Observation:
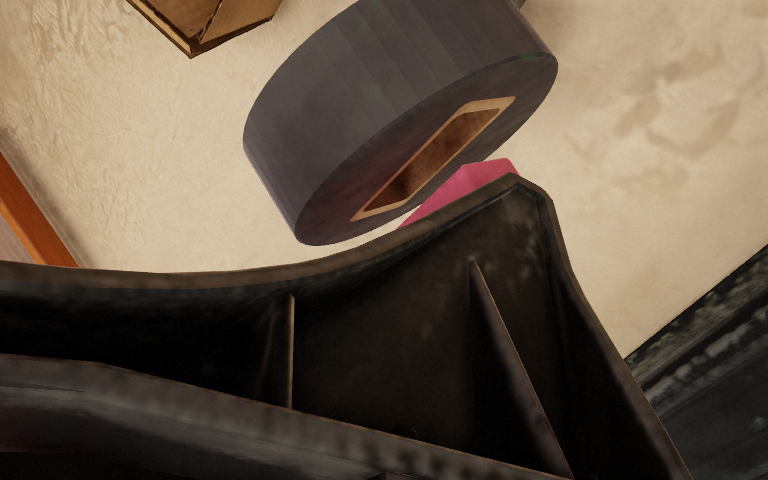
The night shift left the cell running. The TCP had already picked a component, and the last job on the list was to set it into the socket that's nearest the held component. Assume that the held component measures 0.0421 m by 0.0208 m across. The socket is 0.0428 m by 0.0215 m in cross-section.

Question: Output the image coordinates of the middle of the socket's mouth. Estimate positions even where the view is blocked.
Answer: [429, 162]
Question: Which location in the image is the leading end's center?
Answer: [436, 204]
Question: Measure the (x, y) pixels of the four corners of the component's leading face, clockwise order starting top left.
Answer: [369, 250], [460, 162], [510, 154], [418, 236]
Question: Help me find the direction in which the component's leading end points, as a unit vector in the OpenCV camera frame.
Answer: [-0.47, -0.84, 0.25]
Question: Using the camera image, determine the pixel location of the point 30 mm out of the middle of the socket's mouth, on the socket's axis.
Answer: [492, 254]
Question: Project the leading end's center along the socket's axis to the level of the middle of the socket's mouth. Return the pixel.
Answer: [414, 171]
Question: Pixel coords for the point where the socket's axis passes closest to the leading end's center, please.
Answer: [451, 195]
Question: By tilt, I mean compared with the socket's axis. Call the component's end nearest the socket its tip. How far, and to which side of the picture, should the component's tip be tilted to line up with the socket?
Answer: 3° to the left
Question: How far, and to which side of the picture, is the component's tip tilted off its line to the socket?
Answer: 3° to the right
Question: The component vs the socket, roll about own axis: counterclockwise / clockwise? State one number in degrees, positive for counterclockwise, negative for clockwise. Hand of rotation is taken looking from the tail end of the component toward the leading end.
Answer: 3
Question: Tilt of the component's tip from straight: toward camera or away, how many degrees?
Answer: Away, 4°
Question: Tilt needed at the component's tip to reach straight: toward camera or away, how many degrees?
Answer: Toward, 4°
